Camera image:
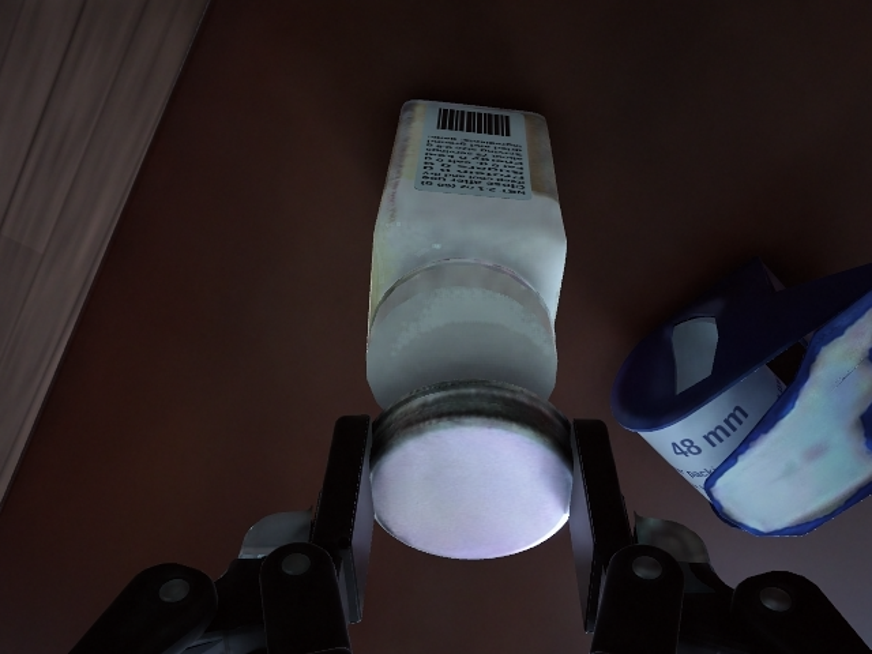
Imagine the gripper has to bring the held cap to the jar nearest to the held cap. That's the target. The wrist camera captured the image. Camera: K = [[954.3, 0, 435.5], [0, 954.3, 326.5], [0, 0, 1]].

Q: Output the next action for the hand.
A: Swing the held cap's tail end 8° towards the camera, pivoting on its leading end. Shift the held cap 2.4 mm left and 18.3 mm towards the camera. Then guide it straight on.

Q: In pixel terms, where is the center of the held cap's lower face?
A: (471, 455)

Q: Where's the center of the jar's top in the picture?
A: (460, 370)

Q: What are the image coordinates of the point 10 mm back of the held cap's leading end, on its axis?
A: (470, 493)

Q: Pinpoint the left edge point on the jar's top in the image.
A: (364, 368)

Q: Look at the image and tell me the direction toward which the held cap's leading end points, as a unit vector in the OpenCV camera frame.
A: [0.03, -0.64, 0.77]

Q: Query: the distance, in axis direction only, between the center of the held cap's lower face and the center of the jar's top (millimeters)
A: 4.7

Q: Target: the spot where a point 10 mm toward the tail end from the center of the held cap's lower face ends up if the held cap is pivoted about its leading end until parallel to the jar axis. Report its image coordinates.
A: (470, 488)

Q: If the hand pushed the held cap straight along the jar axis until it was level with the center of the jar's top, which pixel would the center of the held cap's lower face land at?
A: (471, 441)
